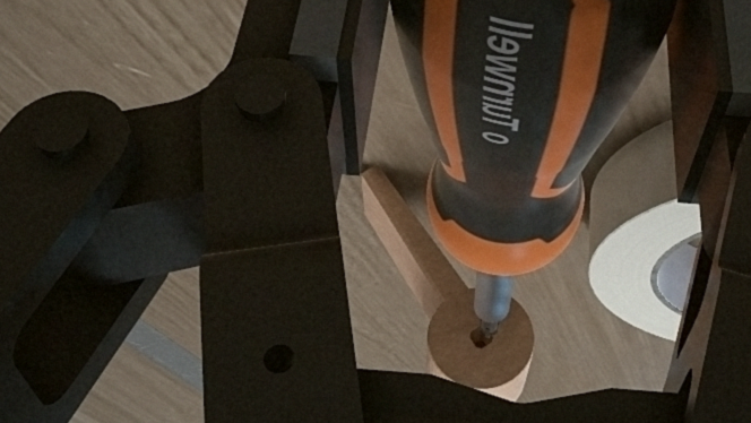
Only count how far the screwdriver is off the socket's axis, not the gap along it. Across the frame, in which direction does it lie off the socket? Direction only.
right
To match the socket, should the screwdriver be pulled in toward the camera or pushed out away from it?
Pushed out
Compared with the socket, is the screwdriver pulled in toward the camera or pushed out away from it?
Pulled in
